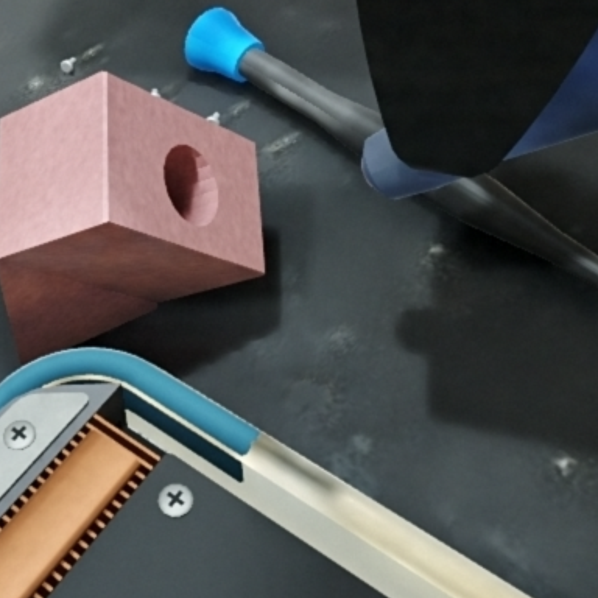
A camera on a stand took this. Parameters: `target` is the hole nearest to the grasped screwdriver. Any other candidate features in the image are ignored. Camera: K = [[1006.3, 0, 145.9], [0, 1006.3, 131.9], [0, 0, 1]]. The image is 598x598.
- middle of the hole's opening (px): (191, 184)
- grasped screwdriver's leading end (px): (369, 173)
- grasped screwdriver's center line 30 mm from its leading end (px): (578, 85)
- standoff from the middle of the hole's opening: 26 mm
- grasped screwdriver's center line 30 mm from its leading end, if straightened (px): (582, 107)
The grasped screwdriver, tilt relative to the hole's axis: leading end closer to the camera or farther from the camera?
closer
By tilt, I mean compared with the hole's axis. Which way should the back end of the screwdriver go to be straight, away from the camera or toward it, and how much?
Toward the camera, 5 degrees.
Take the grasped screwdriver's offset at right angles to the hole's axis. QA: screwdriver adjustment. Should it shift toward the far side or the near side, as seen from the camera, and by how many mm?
Near side, 5 mm
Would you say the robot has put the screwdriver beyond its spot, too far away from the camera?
Yes
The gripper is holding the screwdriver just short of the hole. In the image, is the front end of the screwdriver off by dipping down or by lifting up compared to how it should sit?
down
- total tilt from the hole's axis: 7°
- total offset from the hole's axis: 8 mm
